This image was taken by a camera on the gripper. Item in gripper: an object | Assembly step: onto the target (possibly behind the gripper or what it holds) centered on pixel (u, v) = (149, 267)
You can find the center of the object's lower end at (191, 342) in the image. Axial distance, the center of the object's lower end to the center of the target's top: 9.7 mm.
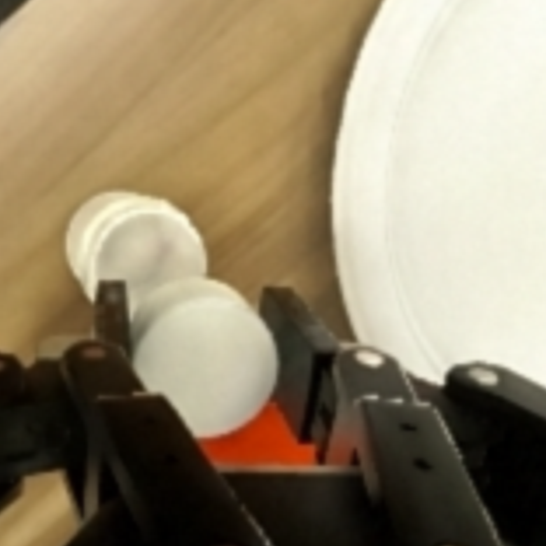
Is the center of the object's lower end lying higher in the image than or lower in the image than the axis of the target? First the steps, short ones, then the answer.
Leading end at (191, 342), target at (149, 267)
Gap along the axis ≈ 9.7 mm
Pushed straight on, it lands at (180, 332)
Its miss has a component of 65.7 px down in the image
Scale that way ≈ 3.83 px/mm
Offset = 65.7 / 3.83 = 17.2 mm
Final answer: Lower
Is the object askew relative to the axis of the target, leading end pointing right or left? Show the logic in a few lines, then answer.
Leading end at (191, 342)
20 mm back along its center line: (206, 371)
If it were straight, that would be at (217, 367)
The difference has a component of 10.9 px left
At about 4.44 px/mm, that's 10.9 / 4.44 = 2.5 mm
Its rear end leans asin(2.5 / 20) = 7° that way, so its leading end points right
Final answer: Right
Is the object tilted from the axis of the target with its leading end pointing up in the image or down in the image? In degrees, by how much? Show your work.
Leading end at (191, 342)
20 mm back along its center line: (206, 371)
If it were straight, that would be at (217, 367)
The difference has a component of 4.7 px down in the image
At about 4.4 px/mm, that's 4.7 / 4.4 = 1.1 mm
Its rear end leans asin(1.1 / 20) = 3° that way, so its leading end points up in the image
Final answer: 3° up
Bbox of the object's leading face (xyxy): [125, 277, 257, 404]
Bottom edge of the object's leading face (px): (188, 404)
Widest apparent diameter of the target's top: 119 px
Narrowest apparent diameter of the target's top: 112 px
